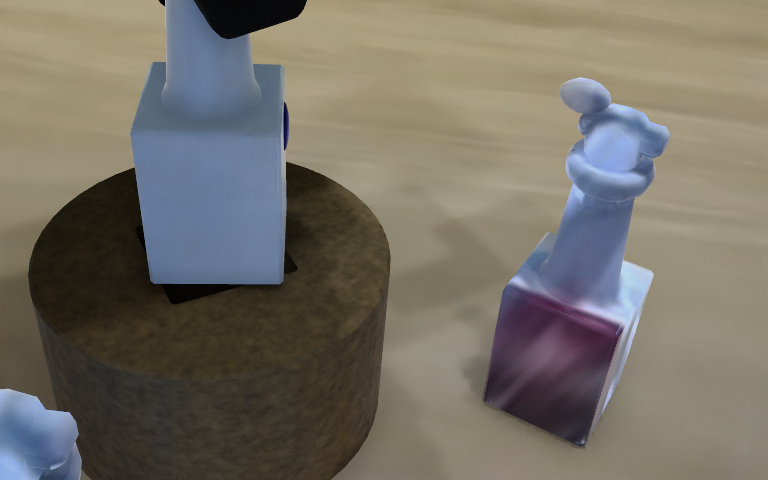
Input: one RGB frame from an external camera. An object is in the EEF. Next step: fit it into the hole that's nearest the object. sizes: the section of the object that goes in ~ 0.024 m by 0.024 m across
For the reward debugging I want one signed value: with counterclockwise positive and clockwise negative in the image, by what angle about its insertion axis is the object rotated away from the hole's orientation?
-25°
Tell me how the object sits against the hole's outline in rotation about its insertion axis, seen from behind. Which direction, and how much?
Clockwise, 25 degrees
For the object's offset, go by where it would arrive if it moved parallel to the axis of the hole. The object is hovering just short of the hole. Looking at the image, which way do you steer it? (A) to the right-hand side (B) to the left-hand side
B
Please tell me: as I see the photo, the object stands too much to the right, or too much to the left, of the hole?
Too much to the right
